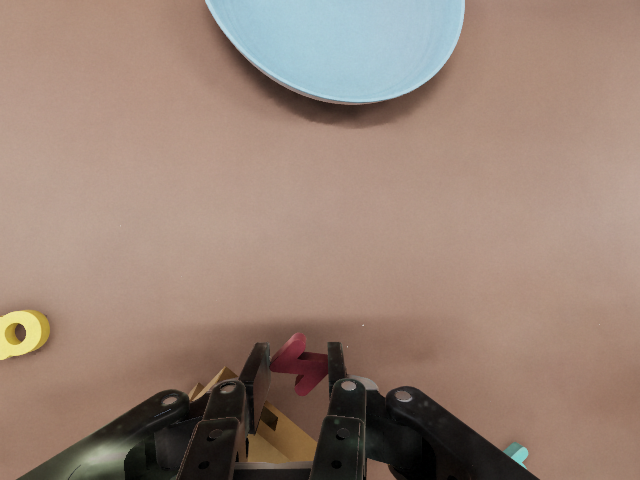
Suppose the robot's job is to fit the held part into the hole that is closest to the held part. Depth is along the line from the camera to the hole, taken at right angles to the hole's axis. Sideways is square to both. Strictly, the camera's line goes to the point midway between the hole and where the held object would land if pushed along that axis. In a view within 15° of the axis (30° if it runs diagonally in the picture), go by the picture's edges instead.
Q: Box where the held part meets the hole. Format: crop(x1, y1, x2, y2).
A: crop(200, 320, 330, 450)
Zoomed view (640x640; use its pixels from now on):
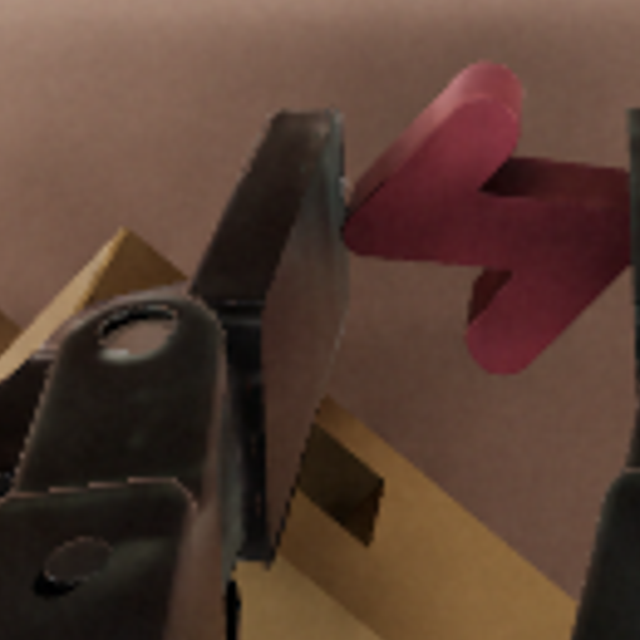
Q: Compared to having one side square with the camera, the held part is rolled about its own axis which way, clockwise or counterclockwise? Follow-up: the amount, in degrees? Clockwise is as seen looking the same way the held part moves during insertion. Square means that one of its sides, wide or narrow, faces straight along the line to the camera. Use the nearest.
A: 18.3° counterclockwise
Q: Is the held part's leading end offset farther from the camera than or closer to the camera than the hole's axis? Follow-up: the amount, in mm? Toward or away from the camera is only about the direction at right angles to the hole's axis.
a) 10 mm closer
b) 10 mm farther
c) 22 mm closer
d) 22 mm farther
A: b
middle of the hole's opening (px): (282, 434)
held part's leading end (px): (421, 291)
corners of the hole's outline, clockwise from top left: (198, 324), (385, 480), (369, 550), (170, 385)
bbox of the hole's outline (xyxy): [170, 324, 385, 550]
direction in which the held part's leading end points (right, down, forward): [-0.67, 0.73, 0.12]
